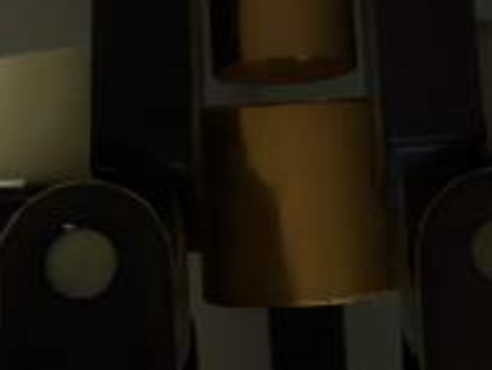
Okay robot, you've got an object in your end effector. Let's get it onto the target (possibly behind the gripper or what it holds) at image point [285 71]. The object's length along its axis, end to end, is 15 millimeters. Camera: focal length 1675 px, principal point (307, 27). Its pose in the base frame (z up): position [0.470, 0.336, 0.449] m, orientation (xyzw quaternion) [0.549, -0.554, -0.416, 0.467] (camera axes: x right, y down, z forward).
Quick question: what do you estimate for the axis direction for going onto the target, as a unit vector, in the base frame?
[0.00, 0.00, -1.00]
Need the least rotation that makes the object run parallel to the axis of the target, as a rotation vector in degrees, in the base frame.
[0, 9, 0]
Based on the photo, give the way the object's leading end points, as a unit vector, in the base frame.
[0.15, 0.00, -0.99]
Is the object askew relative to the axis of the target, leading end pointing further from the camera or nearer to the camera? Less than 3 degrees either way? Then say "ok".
Nearer
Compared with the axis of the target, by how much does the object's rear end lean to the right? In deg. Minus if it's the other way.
0
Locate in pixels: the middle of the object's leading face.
(288, 102)
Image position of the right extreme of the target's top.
(358, 67)
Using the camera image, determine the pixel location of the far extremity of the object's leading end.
(288, 104)
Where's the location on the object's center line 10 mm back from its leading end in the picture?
(296, 229)
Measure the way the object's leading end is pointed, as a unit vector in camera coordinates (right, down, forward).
[-0.06, -1.00, 0.06]
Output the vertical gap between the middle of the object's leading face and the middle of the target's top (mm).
3
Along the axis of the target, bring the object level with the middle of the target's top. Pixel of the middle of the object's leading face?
(286, 70)
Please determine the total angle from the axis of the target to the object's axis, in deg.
9
